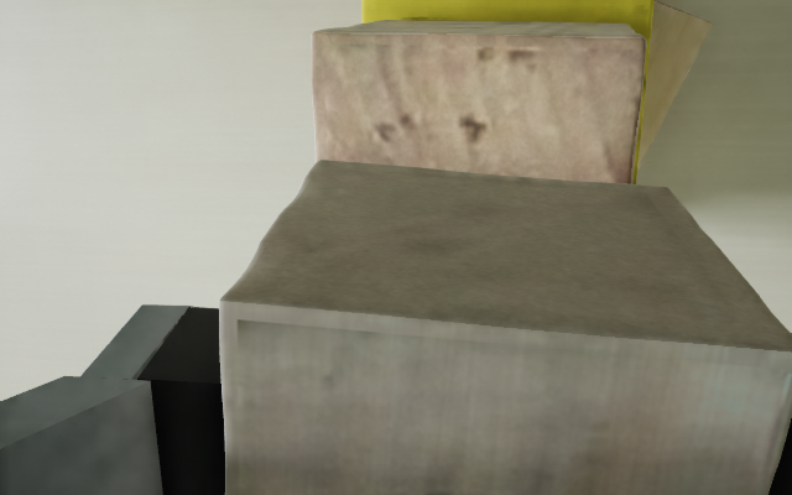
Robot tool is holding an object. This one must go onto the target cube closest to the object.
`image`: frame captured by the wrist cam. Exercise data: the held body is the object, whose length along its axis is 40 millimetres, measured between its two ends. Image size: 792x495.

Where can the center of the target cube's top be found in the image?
(466, 198)
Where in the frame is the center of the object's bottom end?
(474, 330)
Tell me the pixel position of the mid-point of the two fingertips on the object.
(475, 374)
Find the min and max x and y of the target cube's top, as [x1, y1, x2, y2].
[308, 29, 649, 361]
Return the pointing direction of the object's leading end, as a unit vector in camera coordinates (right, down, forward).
[0.08, -0.35, 0.93]
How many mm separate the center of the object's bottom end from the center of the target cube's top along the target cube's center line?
30.7 mm
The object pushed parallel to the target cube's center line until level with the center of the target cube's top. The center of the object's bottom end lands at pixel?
(497, 253)
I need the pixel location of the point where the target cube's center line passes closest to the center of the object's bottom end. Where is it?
(433, 260)
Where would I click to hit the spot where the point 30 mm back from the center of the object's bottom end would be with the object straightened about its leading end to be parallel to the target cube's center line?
(433, 464)
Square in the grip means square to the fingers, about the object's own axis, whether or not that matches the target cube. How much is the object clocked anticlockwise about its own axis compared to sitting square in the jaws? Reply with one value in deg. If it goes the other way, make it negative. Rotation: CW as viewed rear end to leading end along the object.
-3
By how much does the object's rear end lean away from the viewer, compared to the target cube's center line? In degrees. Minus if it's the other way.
0
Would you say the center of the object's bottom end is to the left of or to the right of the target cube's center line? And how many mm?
right, 7.7 mm
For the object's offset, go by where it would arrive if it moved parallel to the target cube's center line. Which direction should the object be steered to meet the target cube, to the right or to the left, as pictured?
It should be steered to the left.
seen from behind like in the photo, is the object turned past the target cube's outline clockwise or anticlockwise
clockwise
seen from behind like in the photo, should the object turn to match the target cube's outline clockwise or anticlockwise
anticlockwise
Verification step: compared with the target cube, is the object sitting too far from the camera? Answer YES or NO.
YES
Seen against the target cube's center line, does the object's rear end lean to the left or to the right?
right
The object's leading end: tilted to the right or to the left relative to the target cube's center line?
left
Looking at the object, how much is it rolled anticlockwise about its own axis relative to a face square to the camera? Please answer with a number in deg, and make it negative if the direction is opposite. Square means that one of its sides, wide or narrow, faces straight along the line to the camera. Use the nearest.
-7
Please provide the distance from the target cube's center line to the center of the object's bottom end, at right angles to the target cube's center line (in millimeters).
10.1 mm
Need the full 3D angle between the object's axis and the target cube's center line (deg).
8°
